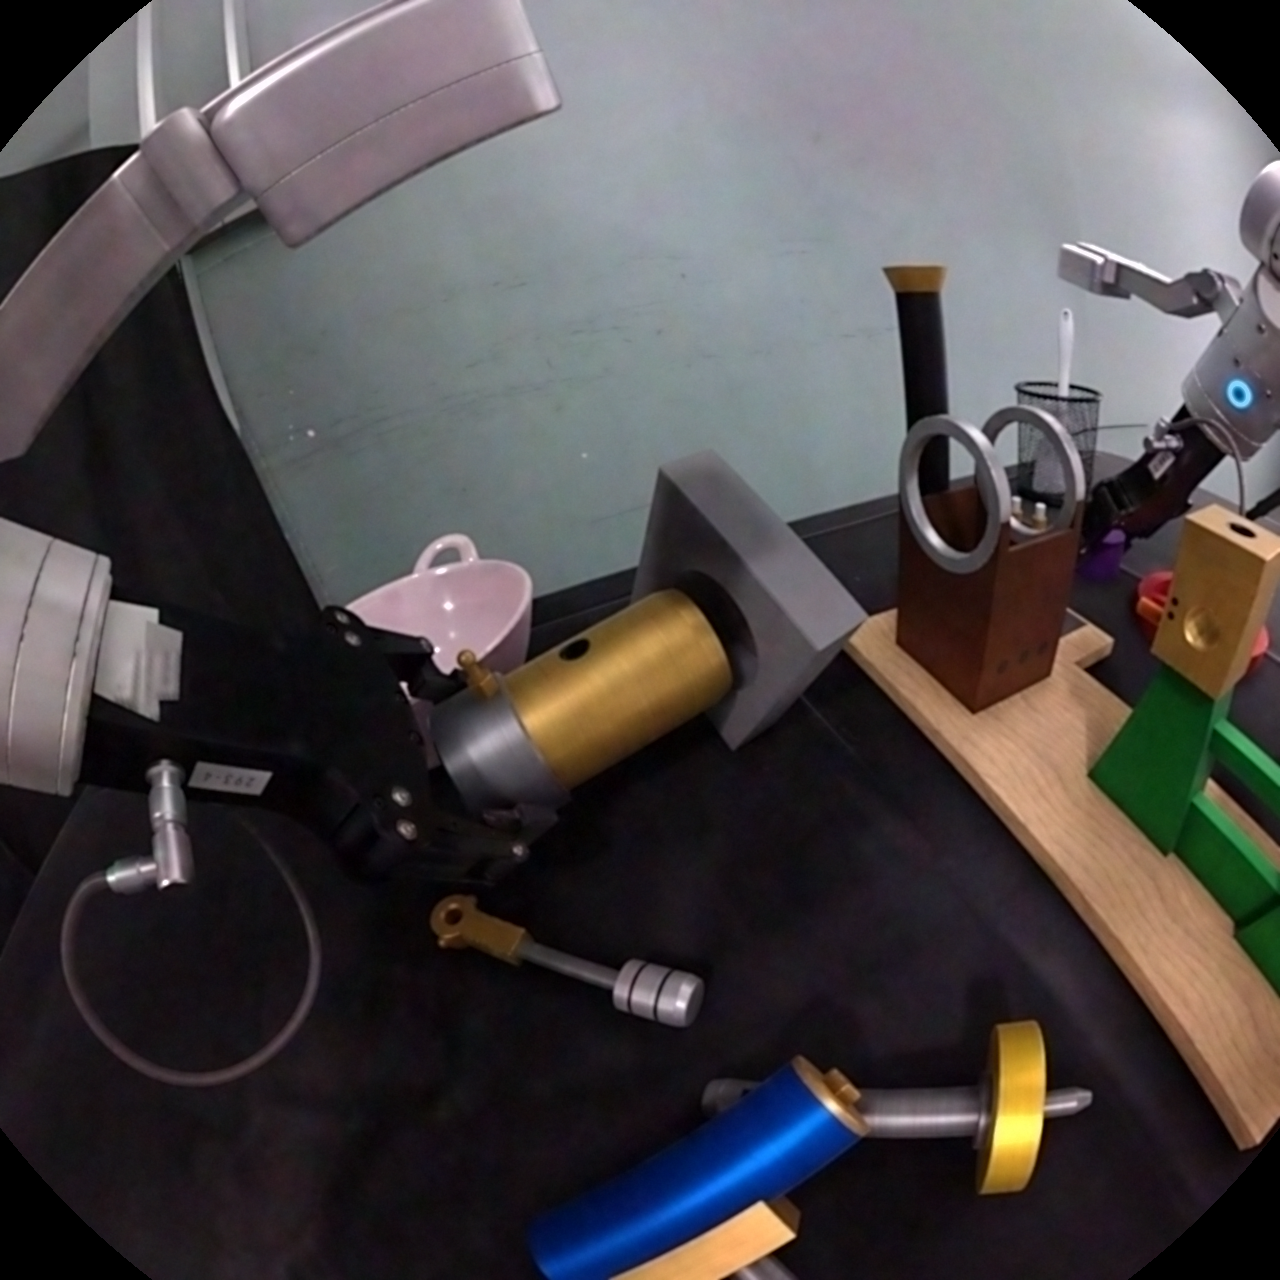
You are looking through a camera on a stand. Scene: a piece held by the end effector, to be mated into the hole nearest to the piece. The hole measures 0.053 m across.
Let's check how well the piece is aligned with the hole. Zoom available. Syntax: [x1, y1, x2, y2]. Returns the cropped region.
[330, 370, 800, 840]
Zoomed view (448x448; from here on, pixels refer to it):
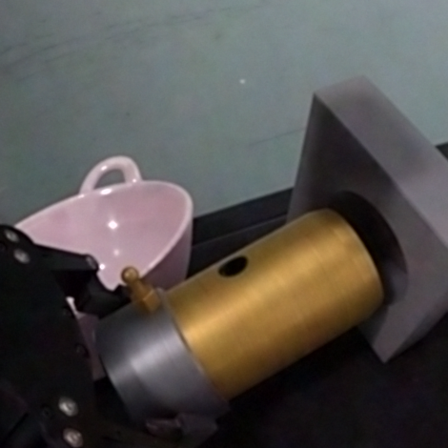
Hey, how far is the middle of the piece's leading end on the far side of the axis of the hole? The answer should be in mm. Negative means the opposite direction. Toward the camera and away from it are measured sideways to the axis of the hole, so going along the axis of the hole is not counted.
4.3
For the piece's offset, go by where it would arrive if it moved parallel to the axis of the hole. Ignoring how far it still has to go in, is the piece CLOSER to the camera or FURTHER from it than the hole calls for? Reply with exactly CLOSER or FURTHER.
FURTHER
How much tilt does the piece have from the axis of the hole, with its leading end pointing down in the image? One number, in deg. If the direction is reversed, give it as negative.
-1
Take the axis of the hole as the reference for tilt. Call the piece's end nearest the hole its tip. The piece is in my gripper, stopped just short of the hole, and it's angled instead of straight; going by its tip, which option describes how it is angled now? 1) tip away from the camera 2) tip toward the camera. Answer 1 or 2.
2
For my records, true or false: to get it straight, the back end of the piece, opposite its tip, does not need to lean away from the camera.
True
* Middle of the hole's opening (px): (364, 249)
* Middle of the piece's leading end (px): (351, 257)
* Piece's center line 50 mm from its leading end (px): (248, 317)
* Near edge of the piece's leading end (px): (366, 249)
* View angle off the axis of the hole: 62°
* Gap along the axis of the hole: 5.0 mm
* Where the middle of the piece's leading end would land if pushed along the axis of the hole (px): (360, 252)
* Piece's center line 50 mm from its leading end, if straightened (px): (250, 313)
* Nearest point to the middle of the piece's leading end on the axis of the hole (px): (355, 254)
